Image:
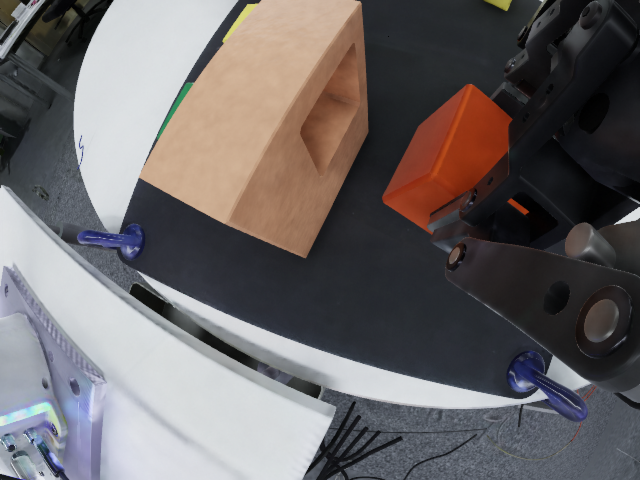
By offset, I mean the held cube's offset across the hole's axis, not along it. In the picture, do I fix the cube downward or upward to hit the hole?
Fix it downward in the picture.
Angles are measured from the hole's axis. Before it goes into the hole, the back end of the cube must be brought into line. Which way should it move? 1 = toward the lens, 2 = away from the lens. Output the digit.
1
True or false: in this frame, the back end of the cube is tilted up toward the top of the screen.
False
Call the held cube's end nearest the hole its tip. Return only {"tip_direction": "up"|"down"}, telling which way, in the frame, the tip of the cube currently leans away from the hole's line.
{"tip_direction": "up"}
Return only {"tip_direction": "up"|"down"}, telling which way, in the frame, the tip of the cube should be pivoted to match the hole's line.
{"tip_direction": "down"}
